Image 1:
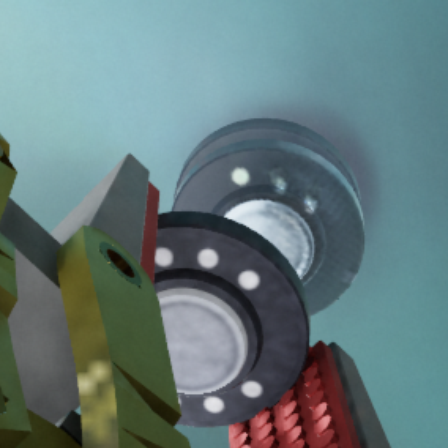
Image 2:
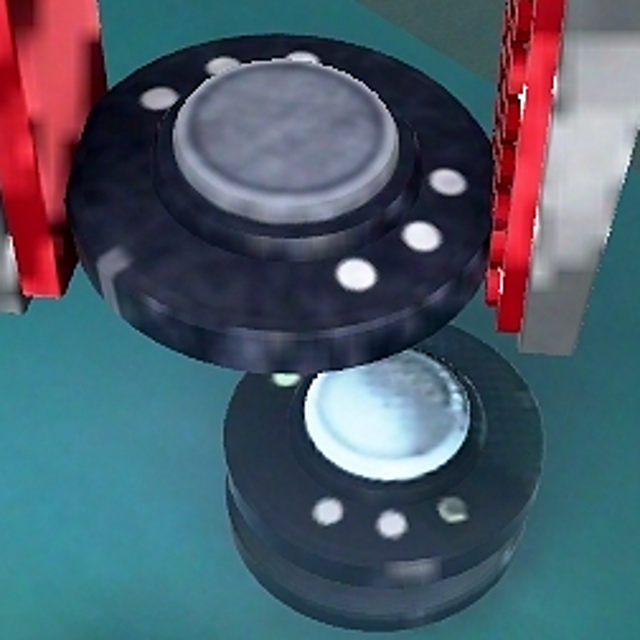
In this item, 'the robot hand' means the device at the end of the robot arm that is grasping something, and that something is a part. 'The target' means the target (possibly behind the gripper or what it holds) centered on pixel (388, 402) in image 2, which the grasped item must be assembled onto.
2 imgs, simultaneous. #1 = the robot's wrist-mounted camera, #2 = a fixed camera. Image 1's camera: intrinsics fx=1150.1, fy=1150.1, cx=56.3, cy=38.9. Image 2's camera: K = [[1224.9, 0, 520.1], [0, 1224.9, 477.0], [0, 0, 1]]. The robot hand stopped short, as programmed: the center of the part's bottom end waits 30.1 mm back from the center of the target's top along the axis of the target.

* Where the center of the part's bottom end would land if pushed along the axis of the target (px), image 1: (212, 229)
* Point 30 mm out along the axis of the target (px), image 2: (398, 194)
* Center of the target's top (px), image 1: (263, 249)
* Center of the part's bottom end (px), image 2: (290, 214)
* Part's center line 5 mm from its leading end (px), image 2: (289, 171)

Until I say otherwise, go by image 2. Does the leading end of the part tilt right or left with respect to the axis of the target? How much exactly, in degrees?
0.4° left

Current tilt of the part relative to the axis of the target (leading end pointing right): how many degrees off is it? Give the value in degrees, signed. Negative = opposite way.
-0.4

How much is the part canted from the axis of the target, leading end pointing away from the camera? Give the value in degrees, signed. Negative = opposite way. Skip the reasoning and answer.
1.7

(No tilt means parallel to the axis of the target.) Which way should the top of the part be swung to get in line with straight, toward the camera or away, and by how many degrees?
Away from the camera, 1.7°
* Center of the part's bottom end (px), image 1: (194, 312)
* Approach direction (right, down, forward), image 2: [-0.12, 0.57, 0.81]
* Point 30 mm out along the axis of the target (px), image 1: (253, 335)
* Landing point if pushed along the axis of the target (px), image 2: (300, 425)
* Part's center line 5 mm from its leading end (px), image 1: (190, 329)

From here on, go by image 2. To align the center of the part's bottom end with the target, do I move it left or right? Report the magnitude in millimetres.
9.4 mm right

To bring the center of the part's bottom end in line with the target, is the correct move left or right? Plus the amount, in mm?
9.4 mm right

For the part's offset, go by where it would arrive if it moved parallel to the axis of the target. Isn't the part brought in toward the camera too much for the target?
Yes

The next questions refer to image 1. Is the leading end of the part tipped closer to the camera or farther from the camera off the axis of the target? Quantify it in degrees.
1.7° closer

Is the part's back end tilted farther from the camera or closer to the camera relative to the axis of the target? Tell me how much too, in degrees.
1.7° farther
